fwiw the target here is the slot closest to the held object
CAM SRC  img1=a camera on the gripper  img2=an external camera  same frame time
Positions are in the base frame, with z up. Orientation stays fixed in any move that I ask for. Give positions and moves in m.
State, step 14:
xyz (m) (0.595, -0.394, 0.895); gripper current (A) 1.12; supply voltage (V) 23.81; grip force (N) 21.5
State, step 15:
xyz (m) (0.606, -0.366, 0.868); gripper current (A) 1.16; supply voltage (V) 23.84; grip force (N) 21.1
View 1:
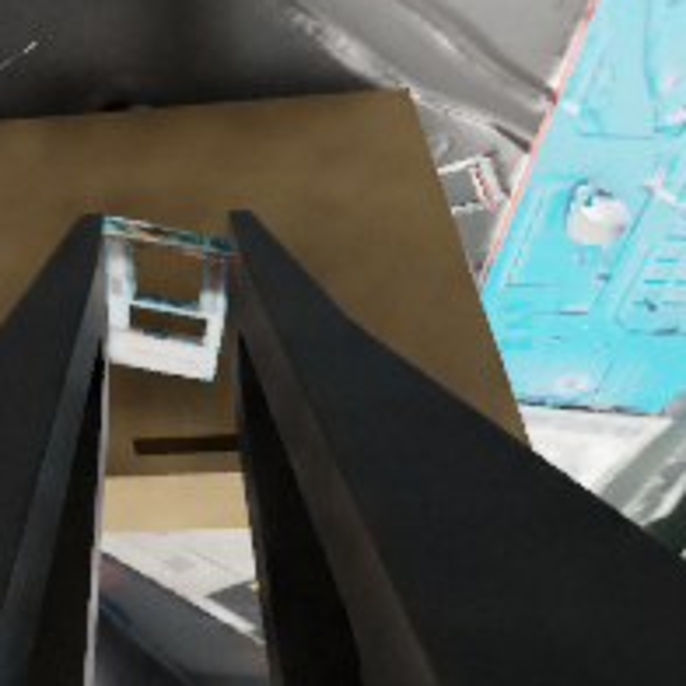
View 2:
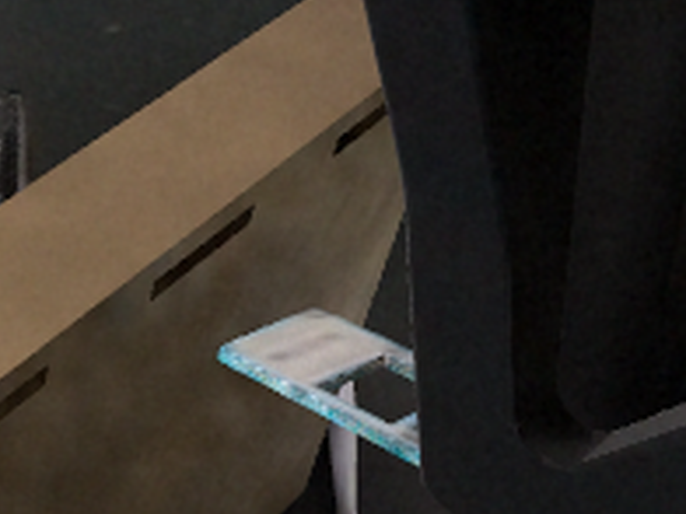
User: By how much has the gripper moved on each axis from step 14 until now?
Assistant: (0.011, 0.028, -0.027)

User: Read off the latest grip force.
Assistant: 21.1 N

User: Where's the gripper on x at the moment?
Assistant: 0.606
